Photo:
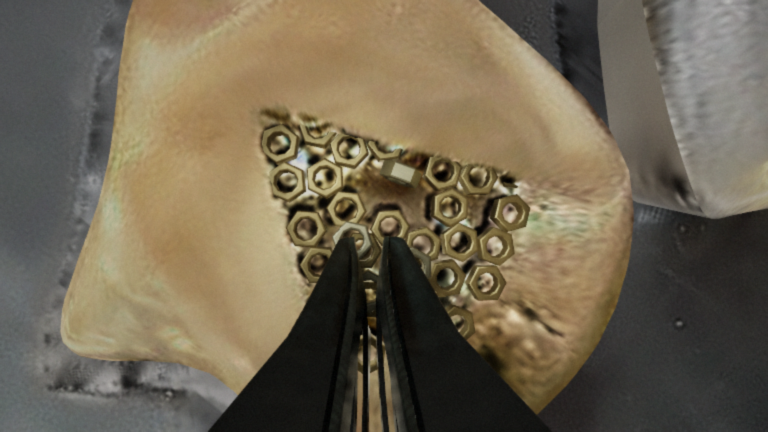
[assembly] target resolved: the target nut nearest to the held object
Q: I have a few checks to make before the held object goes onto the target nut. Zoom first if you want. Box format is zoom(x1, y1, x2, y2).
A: zoom(290, 220, 390, 320)
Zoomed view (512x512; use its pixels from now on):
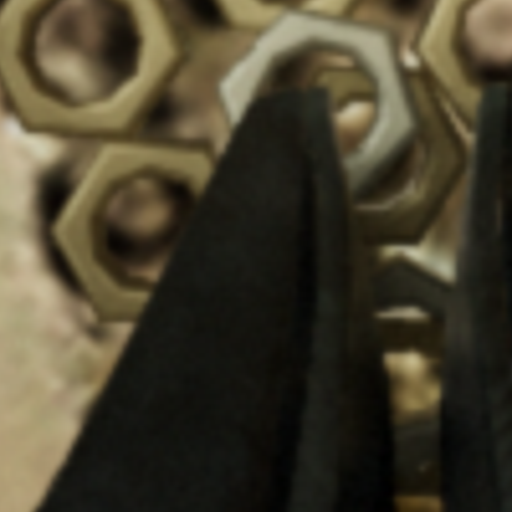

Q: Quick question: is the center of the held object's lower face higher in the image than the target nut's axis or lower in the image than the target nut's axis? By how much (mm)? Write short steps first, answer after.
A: Leading end at (403, 355), target nut at (404, 408)
Gap along the axis ≈ 1.8 mm
Pushed straight on, it lands at (401, 349)
Its miss has a component of 58.6 px toward the top of the picture
Scale that way ≈ 22.8 px/mm
Offset = 58.6 / 22.8 = 2.6 mm
Final answer: higher, 2.6 mm

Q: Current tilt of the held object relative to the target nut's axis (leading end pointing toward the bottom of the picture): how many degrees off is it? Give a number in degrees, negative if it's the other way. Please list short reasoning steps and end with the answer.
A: Leading end at (403, 355)
10 mm back along its center line: (403, 389)
If it were straight, that would be at (417, 389)
The difference has a component of 0.7 px toward the top of the picture
At about 25.73 px/mm, that's 0.7 / 25.73 = 0.0 mm
Its tail end leans asin(0.0 / 10) = 0° that way
Final answer: 0
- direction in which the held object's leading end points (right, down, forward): [-0.03, 0.03, 1.00]
